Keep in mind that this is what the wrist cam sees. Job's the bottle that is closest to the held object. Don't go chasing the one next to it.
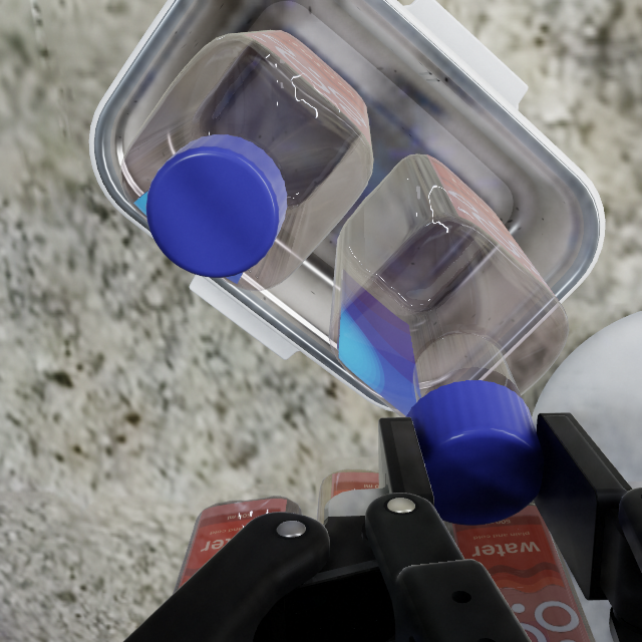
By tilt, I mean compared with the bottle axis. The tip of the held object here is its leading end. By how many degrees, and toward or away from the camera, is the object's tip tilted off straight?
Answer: 12 degrees, toward the camera.
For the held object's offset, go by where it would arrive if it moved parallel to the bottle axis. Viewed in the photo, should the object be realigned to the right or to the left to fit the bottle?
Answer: Right
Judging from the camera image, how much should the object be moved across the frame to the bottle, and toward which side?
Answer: 2 mm toward the right
